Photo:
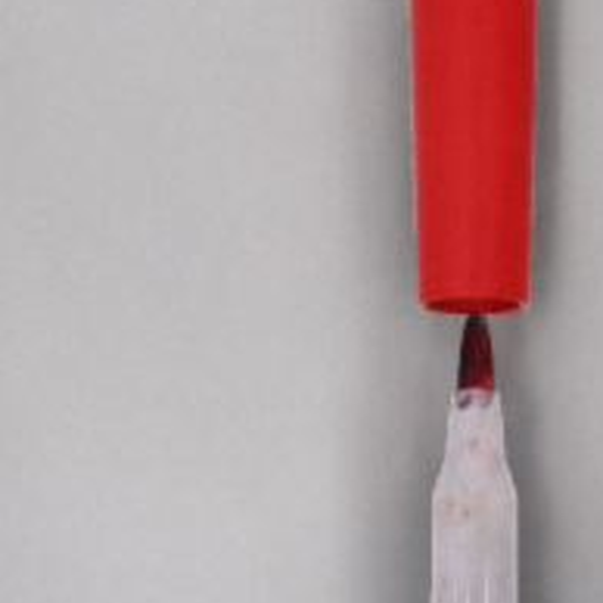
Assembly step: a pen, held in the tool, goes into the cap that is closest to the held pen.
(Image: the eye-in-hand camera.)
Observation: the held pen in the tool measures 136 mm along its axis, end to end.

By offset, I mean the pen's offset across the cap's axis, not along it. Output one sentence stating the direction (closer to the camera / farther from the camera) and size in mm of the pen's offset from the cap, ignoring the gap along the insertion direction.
The pen is 4.3 mm closer to the camera.

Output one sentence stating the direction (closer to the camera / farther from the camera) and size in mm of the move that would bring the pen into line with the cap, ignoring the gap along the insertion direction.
Move it 4.3 mm farther from the camera.

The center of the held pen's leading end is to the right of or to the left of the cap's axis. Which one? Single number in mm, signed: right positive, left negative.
0.2

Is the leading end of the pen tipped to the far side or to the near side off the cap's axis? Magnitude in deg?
far side, 2 degrees

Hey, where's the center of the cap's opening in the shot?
[473, 306]

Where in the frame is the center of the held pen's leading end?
[476, 313]

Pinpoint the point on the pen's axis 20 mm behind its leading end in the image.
[474, 536]

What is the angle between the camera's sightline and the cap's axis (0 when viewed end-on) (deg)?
82 degrees

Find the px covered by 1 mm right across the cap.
10.4

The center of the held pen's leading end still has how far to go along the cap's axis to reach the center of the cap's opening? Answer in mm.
1.2 mm

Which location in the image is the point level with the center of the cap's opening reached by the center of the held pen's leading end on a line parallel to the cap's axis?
[476, 299]
